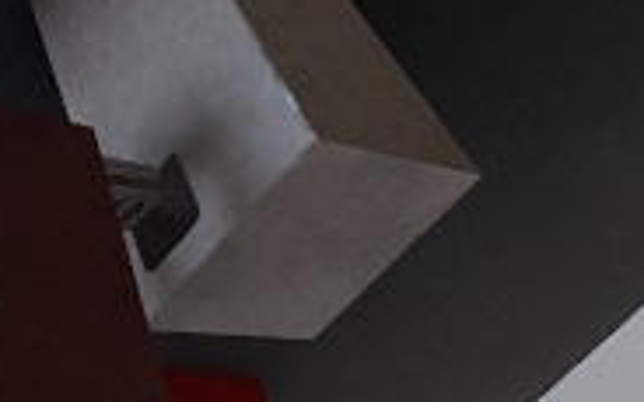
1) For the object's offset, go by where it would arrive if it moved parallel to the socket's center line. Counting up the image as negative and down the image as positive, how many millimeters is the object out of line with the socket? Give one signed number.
-1.6 mm
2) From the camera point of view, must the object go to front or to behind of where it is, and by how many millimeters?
To front, 1.6 mm
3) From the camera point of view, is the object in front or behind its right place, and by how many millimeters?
Behind, 1.6 mm
